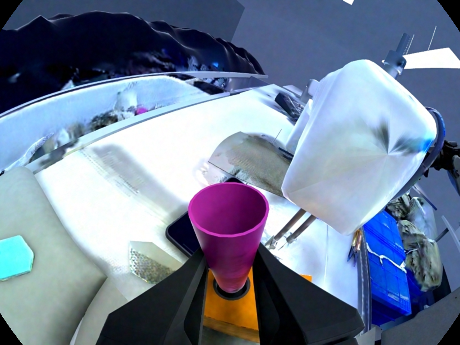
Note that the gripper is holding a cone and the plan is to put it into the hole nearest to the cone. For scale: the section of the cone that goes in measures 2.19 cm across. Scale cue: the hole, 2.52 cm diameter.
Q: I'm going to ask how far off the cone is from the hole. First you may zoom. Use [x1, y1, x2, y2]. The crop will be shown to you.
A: [180, 240, 280, 340]
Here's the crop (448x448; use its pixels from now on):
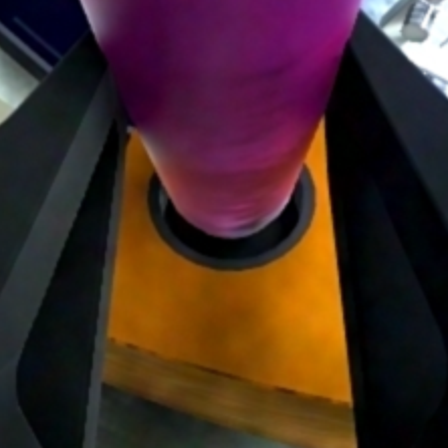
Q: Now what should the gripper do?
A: It's lined up and straight, so push it straight in.
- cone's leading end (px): (230, 195)
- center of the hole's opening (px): (231, 195)
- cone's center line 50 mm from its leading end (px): (226, 42)
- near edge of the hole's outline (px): (229, 260)
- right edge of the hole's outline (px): (304, 196)
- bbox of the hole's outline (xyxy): [159, 135, 303, 260]
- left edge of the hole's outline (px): (159, 193)
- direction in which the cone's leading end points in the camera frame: [0.02, 0.85, 0.53]
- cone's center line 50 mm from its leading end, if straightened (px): (234, 44)
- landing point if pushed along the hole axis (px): (230, 198)
